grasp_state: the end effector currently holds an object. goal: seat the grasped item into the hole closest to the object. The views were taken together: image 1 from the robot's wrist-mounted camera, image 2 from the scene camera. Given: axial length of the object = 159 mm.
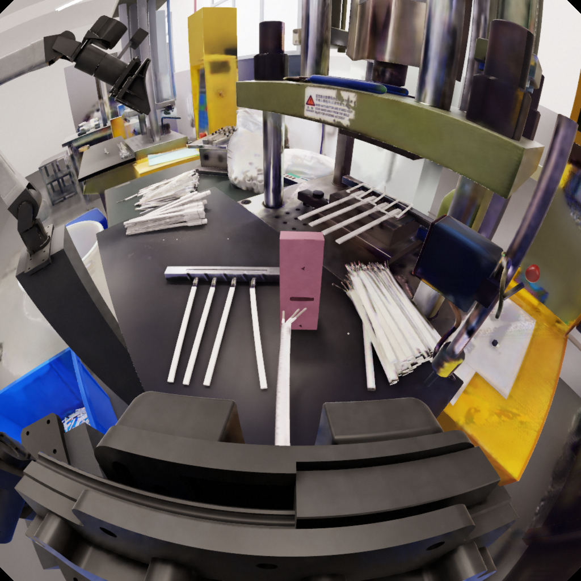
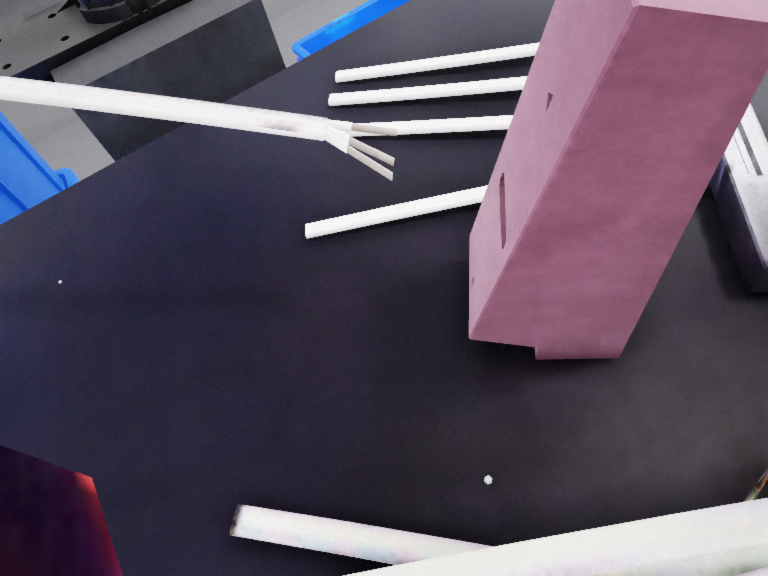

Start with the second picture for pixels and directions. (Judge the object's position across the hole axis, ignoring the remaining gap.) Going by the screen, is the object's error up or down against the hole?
The error is up on the screen.
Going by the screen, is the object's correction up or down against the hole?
The correction is down on the screen.
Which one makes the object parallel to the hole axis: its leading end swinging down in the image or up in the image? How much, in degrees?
1° down
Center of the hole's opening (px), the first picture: (302, 299)
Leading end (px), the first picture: (294, 310)
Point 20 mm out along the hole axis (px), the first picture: (302, 310)
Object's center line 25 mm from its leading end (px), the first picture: (295, 326)
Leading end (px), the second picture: (394, 153)
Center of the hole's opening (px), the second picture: (502, 209)
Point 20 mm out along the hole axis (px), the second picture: (429, 200)
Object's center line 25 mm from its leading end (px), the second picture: (301, 142)
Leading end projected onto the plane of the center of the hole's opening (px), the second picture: (509, 168)
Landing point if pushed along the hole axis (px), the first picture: (294, 292)
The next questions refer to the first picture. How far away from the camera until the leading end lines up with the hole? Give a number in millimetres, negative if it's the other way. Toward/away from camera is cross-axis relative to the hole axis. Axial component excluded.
8.1
